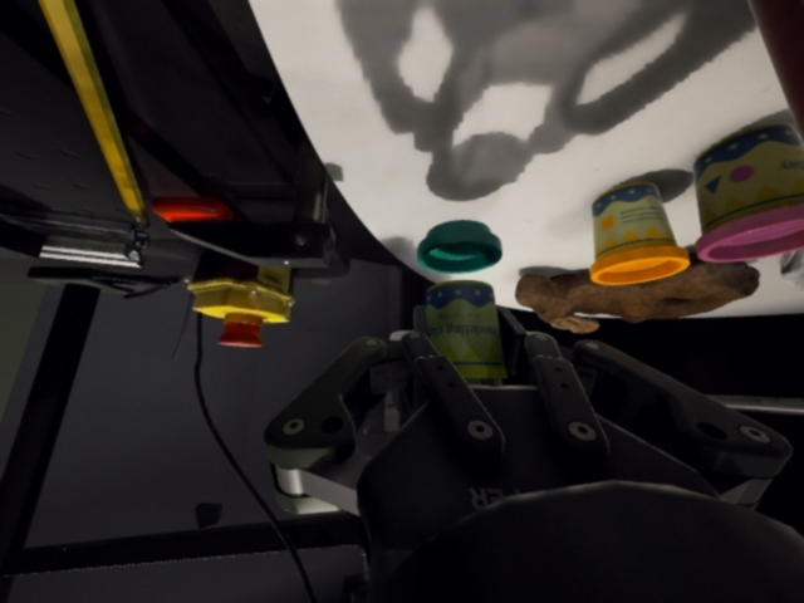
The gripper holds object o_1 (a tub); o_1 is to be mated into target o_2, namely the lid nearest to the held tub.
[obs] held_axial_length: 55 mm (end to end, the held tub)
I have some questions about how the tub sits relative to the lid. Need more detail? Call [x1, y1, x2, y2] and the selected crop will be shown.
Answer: [340, 180, 550, 390]
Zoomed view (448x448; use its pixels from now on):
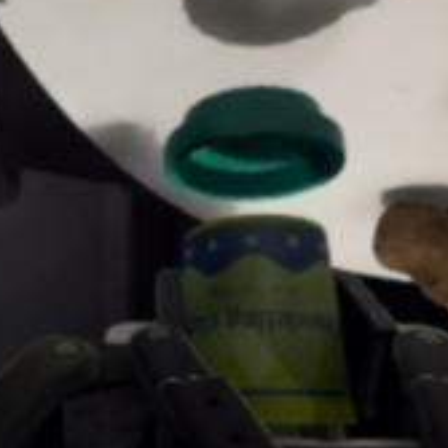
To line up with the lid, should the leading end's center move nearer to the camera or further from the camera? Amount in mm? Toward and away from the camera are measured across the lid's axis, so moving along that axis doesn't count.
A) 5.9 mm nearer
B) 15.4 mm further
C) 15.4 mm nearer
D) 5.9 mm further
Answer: D
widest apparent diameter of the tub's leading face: 141 px
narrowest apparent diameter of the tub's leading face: 40 px
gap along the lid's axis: 20.7 mm
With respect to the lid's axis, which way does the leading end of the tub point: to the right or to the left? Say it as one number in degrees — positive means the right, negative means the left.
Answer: -1
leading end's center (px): (253, 234)
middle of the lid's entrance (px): (252, 171)
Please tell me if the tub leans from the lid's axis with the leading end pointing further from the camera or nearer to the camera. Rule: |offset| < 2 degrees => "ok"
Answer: ok
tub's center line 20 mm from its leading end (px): (256, 308)
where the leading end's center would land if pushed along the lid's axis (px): (251, 163)
